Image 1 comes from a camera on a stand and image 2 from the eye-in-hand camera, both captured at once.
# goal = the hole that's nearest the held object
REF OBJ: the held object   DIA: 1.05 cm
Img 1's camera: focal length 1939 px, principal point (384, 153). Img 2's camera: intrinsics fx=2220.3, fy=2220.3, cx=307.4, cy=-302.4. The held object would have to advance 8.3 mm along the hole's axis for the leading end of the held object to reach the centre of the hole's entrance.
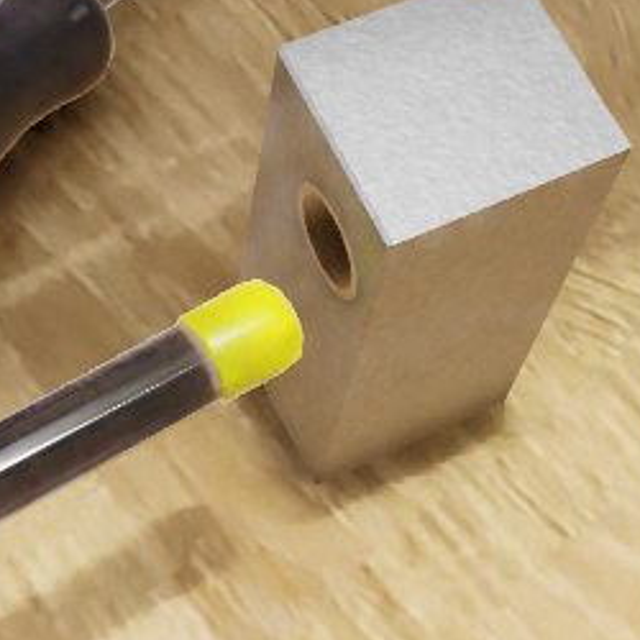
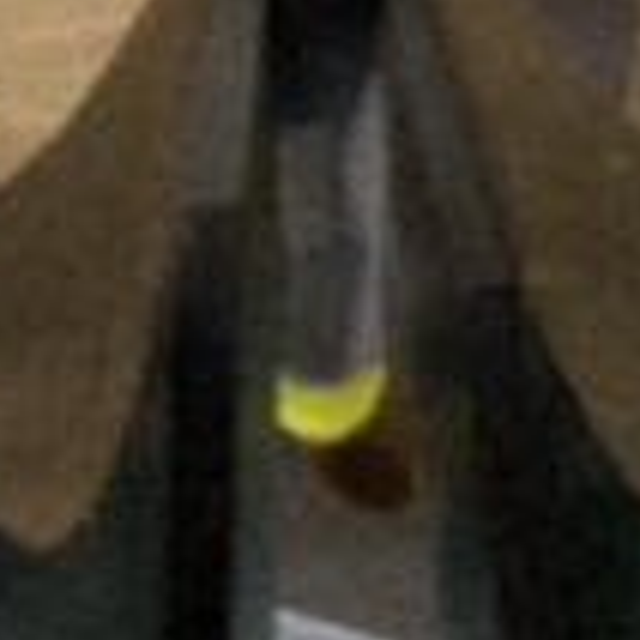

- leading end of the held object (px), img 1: (283, 315)
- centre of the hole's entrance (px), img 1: (326, 241)
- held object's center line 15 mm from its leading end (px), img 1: (165, 380)
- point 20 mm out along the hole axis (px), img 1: (161, 308)
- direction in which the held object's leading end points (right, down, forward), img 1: [0.81, -0.42, 0.41]
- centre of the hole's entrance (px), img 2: (376, 444)
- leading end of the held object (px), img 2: (321, 386)
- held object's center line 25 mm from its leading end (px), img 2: (320, 257)
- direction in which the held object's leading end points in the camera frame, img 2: [0.01, 0.64, 0.77]
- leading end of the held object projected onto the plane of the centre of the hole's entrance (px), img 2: (309, 424)
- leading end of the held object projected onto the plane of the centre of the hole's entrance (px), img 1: (352, 287)

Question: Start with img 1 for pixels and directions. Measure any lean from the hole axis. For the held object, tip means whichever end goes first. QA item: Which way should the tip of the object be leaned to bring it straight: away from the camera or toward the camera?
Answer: The tip should be leaned 5° toward the camera.

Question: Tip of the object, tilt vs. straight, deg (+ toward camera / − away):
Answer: -5°

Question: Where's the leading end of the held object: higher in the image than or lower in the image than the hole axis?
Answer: lower

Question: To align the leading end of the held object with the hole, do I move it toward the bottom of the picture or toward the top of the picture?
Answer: up

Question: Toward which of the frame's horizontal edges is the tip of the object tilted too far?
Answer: Toward the top edge

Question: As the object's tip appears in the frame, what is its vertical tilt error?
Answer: Tip tilted up

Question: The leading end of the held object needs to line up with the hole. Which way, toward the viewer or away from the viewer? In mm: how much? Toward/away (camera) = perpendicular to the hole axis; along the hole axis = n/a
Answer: 2.2 mm away

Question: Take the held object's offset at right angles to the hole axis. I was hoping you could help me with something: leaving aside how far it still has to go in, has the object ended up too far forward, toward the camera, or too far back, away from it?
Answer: forward
